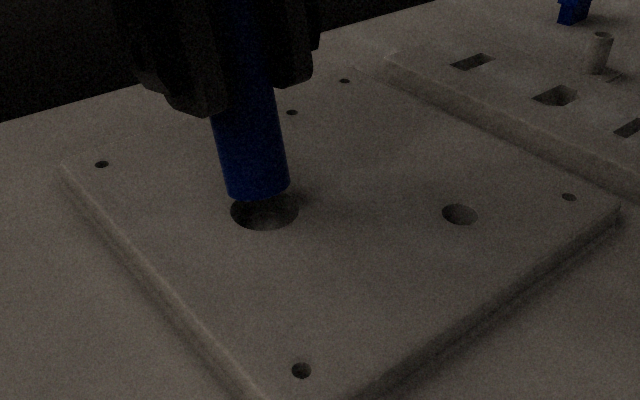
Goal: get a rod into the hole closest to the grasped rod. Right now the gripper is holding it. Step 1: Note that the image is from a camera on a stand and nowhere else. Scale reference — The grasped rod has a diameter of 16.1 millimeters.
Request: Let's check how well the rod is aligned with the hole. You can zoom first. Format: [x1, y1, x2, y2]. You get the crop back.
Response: [80, 0, 390, 310]
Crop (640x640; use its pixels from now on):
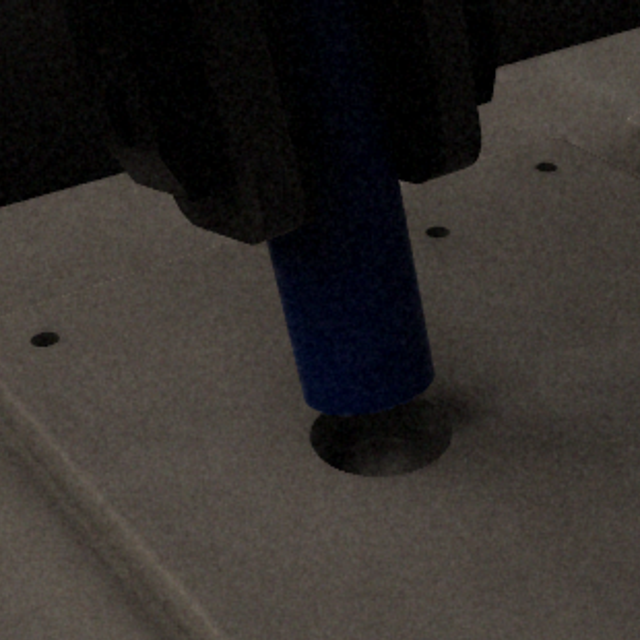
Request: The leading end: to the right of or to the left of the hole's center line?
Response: Left
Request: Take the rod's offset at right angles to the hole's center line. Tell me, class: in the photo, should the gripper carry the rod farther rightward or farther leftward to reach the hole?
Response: It should carry it farther rightward.
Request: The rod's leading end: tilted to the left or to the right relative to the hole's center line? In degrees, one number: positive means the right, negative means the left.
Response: 9
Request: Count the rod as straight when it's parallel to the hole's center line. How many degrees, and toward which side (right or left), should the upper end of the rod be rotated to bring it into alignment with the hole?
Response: 9° to the right
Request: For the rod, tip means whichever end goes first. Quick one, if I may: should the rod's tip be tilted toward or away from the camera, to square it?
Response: Away
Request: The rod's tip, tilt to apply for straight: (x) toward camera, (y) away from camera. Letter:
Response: y
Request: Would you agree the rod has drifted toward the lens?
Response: No
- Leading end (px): (370, 387)
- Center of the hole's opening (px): (381, 431)
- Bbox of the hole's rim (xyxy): [311, 391, 451, 475]
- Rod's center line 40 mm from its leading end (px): (299, 53)
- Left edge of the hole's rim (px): (310, 434)
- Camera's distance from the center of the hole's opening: 15.6 cm
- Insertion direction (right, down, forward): [-0.02, 0.81, 0.59]
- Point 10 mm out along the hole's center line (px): (378, 364)
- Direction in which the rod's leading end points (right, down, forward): [0.15, 0.89, 0.43]
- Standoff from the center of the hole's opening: 6 mm
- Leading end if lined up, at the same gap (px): (380, 394)
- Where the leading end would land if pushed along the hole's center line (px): (372, 425)
